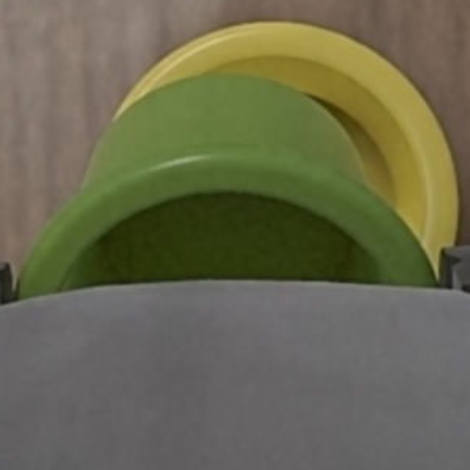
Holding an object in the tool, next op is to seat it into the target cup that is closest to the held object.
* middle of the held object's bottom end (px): (225, 201)
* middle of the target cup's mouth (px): (272, 201)
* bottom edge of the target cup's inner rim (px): (274, 352)
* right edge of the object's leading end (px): (368, 197)
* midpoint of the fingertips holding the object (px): (225, 313)
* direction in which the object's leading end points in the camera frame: [0.06, -0.38, 0.92]
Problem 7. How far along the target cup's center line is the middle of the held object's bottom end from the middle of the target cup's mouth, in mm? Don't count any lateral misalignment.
Unclear when looking along the axis: roughly 16 to 41 mm. A look from the side would help.
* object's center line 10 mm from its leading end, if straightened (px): (220, 199)
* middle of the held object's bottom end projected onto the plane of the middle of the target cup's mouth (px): (232, 204)
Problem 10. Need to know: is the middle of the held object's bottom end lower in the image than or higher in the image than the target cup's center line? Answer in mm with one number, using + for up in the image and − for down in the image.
-0.4
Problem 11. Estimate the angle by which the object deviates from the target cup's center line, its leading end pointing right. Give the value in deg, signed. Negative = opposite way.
-3
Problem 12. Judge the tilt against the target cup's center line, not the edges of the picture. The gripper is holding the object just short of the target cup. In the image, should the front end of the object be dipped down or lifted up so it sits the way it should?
down
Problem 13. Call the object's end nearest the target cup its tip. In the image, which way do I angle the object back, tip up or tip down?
Tip down
